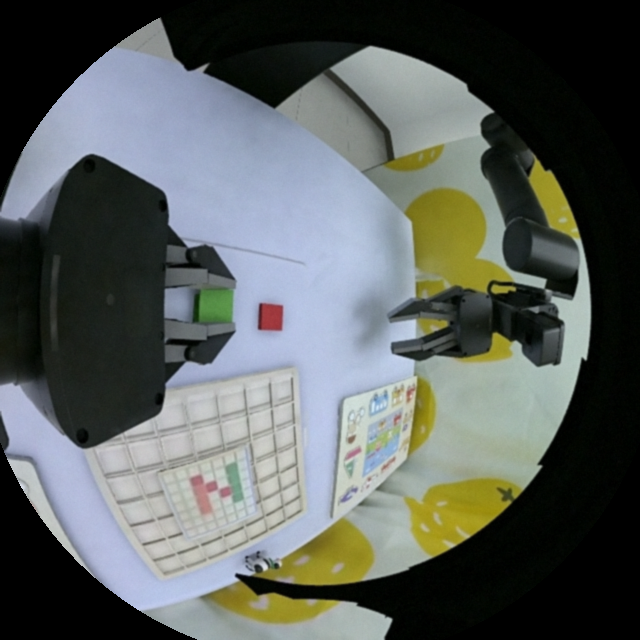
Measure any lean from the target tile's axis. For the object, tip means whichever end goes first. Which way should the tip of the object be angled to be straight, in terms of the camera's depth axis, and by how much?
Toward the camera, 15°
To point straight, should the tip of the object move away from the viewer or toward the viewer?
toward
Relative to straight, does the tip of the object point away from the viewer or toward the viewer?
away
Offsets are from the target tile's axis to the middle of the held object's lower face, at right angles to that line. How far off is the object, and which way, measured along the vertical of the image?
3.2 mm toward the top
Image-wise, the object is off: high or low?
High
